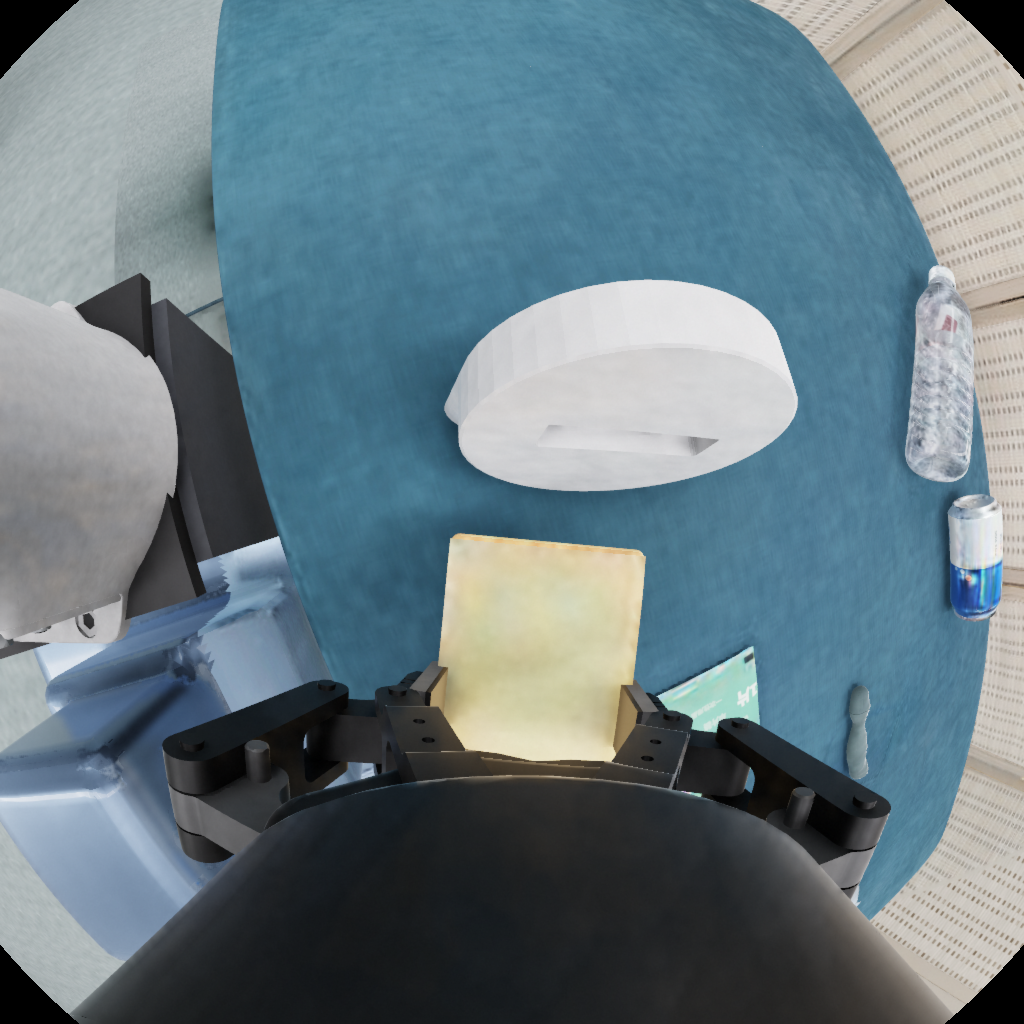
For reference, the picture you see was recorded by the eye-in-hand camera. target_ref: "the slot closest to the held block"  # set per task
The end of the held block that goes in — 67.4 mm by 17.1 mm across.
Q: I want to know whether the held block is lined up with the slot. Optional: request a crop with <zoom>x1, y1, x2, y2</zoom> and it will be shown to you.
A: <zoom>370, 360, 920, 910</zoom>
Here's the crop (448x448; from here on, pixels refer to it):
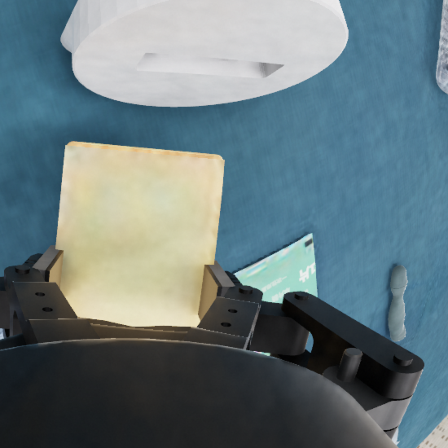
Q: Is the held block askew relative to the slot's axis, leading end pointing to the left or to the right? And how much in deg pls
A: Right, 10°
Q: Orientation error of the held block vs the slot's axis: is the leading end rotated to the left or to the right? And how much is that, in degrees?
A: Right, 10°
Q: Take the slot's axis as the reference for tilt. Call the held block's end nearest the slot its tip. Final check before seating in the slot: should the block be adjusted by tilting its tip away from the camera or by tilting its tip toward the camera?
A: It should be adjusted by tilting its tip 6° away from the camera.
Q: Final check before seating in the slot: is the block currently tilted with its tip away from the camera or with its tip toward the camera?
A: It is tilted with its tip 6° toward the camera.
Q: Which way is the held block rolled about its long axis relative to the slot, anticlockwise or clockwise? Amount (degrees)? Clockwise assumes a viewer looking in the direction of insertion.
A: Anticlockwise, 16°
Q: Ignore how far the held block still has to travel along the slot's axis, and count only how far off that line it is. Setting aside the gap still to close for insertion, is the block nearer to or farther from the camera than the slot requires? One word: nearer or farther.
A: farther
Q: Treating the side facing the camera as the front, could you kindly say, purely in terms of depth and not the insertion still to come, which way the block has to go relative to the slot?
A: Toward the front
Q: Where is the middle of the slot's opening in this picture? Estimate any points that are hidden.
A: [212, 66]
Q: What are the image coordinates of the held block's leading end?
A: [145, 147]
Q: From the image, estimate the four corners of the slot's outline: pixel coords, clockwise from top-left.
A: [145, 52], [285, 64], [264, 78], [133, 70]
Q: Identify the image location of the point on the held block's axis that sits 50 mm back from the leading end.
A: [133, 259]
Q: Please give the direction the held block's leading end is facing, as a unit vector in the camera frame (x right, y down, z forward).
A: [0.10, -0.99, 0.12]
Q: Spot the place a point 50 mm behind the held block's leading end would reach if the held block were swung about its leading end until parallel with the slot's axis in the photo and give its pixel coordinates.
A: [152, 262]
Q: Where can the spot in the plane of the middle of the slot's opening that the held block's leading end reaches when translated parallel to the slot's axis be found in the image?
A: [140, 77]
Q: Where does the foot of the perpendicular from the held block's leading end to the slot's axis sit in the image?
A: [221, 138]
